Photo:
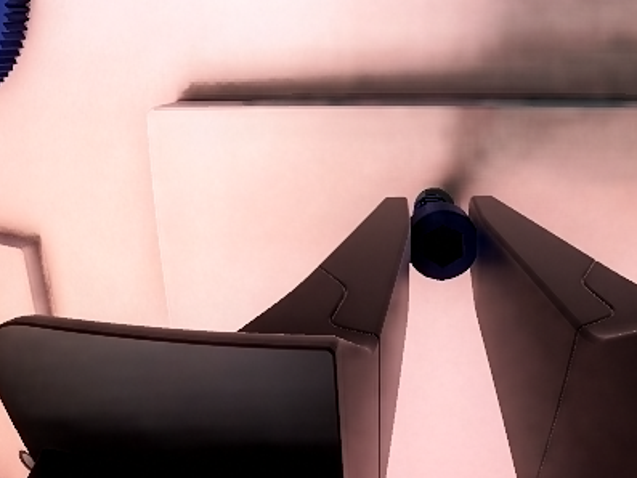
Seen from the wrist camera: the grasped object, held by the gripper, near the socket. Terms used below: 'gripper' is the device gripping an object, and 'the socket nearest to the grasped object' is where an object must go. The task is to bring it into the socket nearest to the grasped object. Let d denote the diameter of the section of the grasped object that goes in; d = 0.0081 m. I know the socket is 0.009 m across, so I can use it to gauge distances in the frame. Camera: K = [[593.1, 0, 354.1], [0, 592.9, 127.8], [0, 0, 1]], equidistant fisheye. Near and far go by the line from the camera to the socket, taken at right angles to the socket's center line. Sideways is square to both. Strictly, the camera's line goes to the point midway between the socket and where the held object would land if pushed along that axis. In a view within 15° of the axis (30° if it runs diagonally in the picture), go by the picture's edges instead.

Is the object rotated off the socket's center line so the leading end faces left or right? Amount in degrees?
Left, 9°

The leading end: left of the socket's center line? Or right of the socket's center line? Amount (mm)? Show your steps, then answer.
Leading end at (431, 212), socket at (434, 207)
Gap along the axis ≈ 3.4 mm
Pushed straight in, it lands at (433, 208)
Its miss has a component of 0.4 px left
Scale that way ≈ 4.46 px/mm
Offset = 0.4 / 4.46 = 0.1 mm
Answer: Left, 0.1 mm

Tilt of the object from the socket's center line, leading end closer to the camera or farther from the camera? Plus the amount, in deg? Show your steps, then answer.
Leading end at (431, 212)
20 mm back along its center line: (438, 234)
If it were straight, that would be at (414, 242)
The difference has a component of 17.9 px closer to the camera
At about 5.04 px/mm, that's 17.9 / 5.04 = 3.6 mm
Its rear end leans asin(3.6 / 20) = 10° that way, so its leading end points farther from the camera
Answer: Farther, 10°
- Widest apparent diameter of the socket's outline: 40 px
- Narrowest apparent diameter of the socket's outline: 38 px
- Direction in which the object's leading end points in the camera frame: [0.06, -0.06, 1.00]
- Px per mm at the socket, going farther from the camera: 4.3
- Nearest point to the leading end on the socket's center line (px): (431, 212)
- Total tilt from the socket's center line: 14°
